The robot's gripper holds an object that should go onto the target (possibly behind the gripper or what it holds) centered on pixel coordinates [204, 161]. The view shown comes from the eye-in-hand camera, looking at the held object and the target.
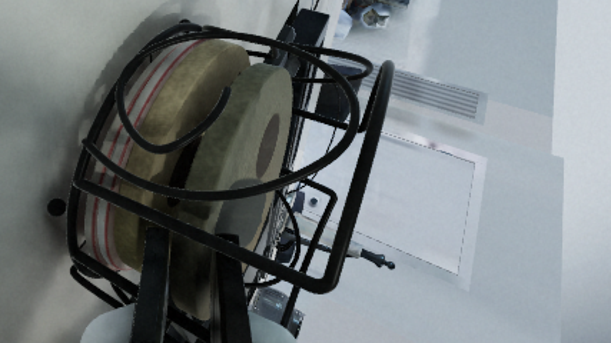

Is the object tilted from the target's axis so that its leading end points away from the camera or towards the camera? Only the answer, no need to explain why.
away
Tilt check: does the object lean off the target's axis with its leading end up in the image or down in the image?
down
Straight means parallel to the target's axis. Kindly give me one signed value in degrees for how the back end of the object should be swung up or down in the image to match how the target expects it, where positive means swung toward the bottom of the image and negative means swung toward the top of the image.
+4°
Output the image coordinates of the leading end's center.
(231, 183)
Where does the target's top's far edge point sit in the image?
(227, 172)
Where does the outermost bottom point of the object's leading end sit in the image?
(190, 307)
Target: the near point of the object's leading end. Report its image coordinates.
(189, 168)
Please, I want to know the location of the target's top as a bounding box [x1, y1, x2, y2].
[136, 45, 251, 277]
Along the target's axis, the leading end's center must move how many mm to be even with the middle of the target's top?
13.8 mm
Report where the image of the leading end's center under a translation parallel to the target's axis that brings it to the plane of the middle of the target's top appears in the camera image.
(200, 170)
